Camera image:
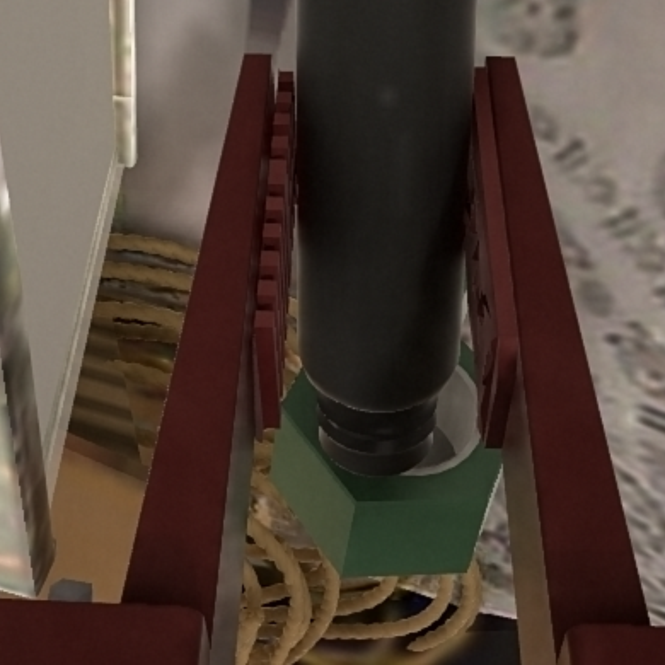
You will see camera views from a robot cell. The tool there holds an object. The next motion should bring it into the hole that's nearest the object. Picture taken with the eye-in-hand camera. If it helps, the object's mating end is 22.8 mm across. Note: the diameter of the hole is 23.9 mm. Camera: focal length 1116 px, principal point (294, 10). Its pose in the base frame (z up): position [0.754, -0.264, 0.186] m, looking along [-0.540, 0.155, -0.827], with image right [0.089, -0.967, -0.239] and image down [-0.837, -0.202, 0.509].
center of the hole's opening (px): (403, 402)
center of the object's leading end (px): (375, 439)
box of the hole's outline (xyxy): [329, 344, 476, 468]
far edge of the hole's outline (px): (414, 346)
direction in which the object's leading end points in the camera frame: [0.01, 0.94, 0.33]
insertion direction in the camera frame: [-0.09, 0.84, 0.54]
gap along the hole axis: 8.1 mm
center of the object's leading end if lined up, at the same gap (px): (410, 369)
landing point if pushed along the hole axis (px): (368, 472)
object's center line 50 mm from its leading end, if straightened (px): (427, 185)
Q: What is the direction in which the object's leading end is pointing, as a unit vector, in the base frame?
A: [-0.97, -0.15, 0.21]
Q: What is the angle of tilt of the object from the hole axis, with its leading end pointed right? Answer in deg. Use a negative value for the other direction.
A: 9
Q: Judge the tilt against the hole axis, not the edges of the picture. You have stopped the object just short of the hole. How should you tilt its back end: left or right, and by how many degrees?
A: Right, 9°
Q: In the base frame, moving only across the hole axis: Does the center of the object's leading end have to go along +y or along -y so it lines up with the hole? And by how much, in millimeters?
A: -y, 3.0 mm
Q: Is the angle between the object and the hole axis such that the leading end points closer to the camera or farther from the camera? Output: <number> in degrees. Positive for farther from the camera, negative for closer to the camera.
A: -12
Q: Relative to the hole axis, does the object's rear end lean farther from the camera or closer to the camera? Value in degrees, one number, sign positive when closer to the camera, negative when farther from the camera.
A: -12
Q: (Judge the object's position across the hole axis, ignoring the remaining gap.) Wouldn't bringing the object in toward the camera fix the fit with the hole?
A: No
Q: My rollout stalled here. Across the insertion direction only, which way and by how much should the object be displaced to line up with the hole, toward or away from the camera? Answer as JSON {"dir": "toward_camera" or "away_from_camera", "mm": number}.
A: {"dir": "away_from_camera", "mm": 14.3}
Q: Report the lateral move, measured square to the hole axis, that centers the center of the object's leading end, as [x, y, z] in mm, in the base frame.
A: [0.0, -3.0, -14.3]
